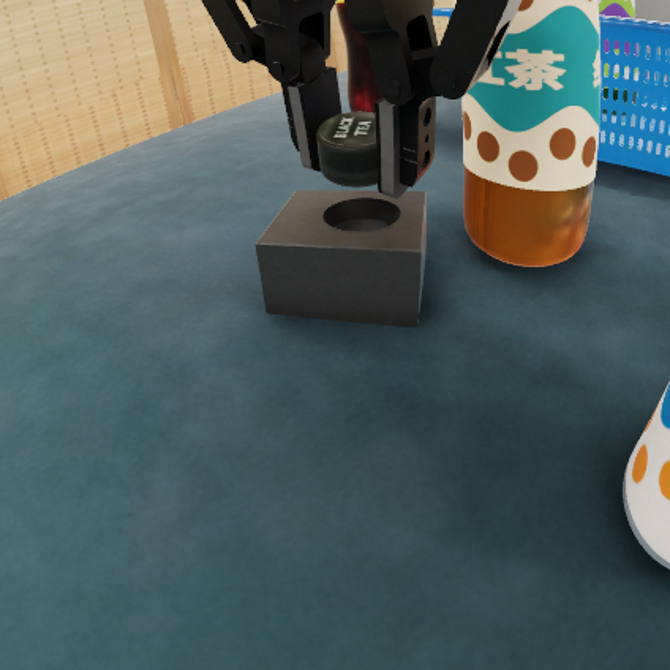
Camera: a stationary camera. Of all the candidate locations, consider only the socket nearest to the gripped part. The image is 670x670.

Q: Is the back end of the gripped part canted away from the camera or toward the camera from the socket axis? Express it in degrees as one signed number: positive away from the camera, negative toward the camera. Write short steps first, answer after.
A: Leading end at x=358, y=165
10 mm back along its center line: x=356, y=142
If it were straight, that would be at x=356, y=140
The difference has a component of 1.8 px toward the camera
At about 0.72 px/mm, that's 1.8 / 0.72 = 2.5 mm
Its back end leans asin(2.5 / 10) = 14° that way, so its leading end points away from the camera
Answer: -14
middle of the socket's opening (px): x=361, y=213
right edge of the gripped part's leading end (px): x=396, y=162
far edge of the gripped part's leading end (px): x=356, y=145
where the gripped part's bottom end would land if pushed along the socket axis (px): x=362, y=211
